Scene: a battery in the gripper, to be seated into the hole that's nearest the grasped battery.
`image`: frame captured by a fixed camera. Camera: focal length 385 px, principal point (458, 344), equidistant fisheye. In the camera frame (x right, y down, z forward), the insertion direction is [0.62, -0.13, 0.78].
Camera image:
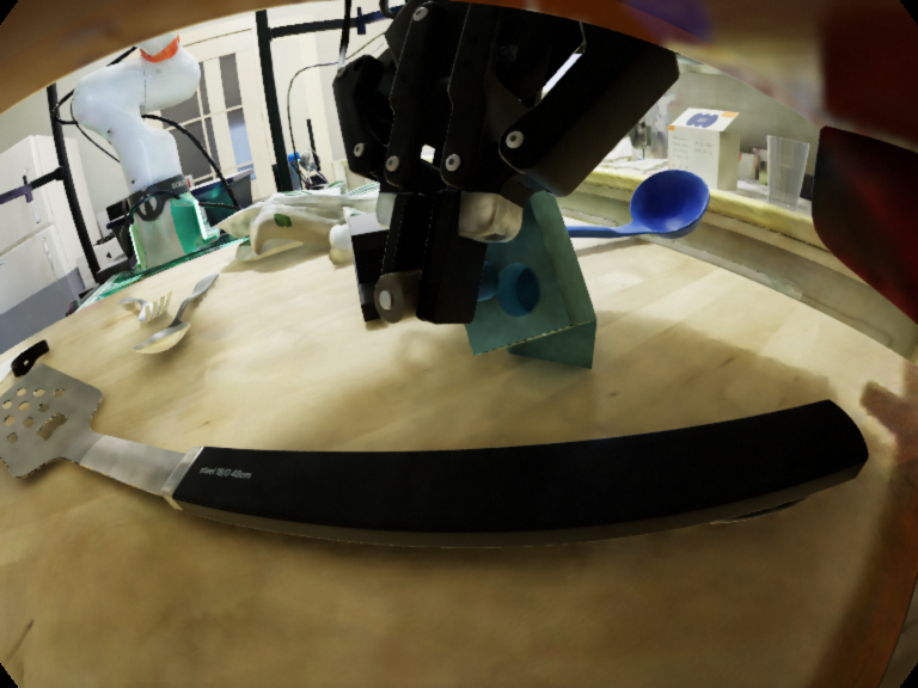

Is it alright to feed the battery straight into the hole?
Not yet. Swing the battery's rear end 4 degrees up in the image, pivoting on its leading end. Move the battery 4 mm down in the image and 13 mm closer to the camera. Then push it straight in.

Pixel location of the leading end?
(486, 280)

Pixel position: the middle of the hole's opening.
(516, 290)

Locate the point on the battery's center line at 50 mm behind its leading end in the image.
(383, 293)

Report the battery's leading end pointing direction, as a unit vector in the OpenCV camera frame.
[0.63, -0.20, 0.75]

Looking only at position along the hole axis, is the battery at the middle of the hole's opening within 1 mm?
yes

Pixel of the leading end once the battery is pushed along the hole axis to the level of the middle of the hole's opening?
(486, 280)
